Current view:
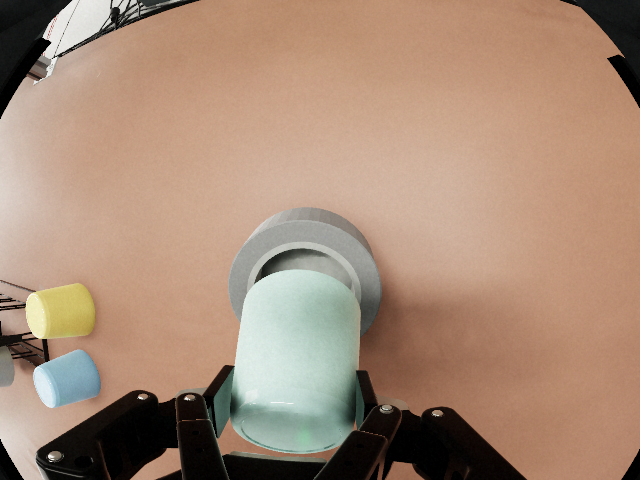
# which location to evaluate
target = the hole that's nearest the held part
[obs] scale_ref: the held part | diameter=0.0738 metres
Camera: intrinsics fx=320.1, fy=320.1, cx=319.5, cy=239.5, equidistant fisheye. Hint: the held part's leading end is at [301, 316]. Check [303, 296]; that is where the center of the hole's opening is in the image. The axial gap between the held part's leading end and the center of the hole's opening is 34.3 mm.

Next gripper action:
Swing the held part's tail end 3 degrees left and 13 degrees toward the camera, pivoting on its leading end. Move the held part 0.9 mm left and 4.1 mm away from the camera. Then push it straight in.
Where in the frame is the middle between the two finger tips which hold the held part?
[295, 382]
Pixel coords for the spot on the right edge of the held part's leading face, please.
[358, 323]
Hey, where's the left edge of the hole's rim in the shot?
[253, 287]
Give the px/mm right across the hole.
1.4
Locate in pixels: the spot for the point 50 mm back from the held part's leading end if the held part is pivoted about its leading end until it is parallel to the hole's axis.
[293, 367]
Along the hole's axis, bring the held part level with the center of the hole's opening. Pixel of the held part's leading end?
[305, 291]
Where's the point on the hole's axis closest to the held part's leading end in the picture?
[299, 321]
